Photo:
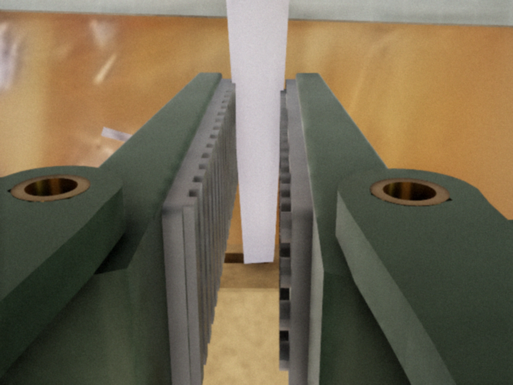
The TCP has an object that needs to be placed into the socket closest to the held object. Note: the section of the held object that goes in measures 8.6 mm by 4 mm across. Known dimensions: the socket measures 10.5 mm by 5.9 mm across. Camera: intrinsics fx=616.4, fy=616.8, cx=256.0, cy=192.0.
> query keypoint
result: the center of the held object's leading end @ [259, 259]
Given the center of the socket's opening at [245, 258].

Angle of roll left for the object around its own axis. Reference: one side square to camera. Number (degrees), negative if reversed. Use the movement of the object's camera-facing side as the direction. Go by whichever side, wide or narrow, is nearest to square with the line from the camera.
3
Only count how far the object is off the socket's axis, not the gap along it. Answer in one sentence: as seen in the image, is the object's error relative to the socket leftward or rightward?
Its error is rightward.
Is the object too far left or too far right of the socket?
right
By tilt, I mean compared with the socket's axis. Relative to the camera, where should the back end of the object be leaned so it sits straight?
Away from the camera
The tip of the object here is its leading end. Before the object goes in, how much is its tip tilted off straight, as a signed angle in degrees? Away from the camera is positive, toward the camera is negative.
+4°
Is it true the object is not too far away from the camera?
Yes
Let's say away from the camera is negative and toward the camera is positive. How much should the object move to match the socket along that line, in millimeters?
-2.2 mm
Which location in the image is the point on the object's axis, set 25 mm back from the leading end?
[257, 148]
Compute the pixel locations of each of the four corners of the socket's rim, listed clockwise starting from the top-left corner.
[223, 253], [269, 253], [269, 263], [220, 263]
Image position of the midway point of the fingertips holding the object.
[258, 134]
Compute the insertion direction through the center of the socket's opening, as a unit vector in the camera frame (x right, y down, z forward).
[0.01, 0.96, 0.29]
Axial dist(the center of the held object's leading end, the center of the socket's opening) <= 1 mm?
Yes
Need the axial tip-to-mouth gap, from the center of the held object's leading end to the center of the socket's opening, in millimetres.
0.5
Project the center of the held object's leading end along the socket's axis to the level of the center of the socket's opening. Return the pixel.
[259, 261]
